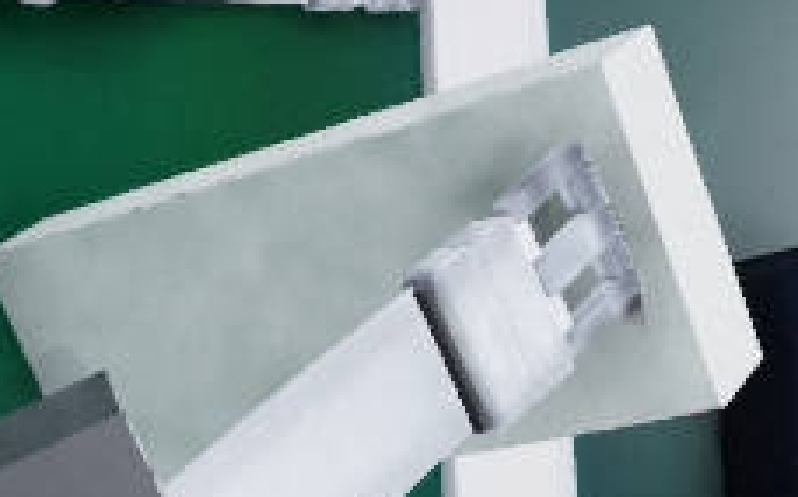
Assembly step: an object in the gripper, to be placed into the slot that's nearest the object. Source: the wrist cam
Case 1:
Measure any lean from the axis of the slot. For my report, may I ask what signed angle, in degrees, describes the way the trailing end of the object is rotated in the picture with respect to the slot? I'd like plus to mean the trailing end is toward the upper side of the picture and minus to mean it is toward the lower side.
-9°
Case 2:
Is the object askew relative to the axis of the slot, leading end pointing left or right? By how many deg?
9° right
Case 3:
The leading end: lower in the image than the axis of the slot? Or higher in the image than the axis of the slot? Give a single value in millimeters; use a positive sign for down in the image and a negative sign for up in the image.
-6
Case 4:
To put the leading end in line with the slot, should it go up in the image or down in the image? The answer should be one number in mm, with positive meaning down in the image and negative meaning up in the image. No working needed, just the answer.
6
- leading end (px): [610, 213]
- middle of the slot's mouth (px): [609, 243]
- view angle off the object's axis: 41°
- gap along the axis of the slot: 5 mm
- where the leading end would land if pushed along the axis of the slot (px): [623, 200]
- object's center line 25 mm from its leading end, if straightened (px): [529, 287]
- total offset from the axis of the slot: 6 mm
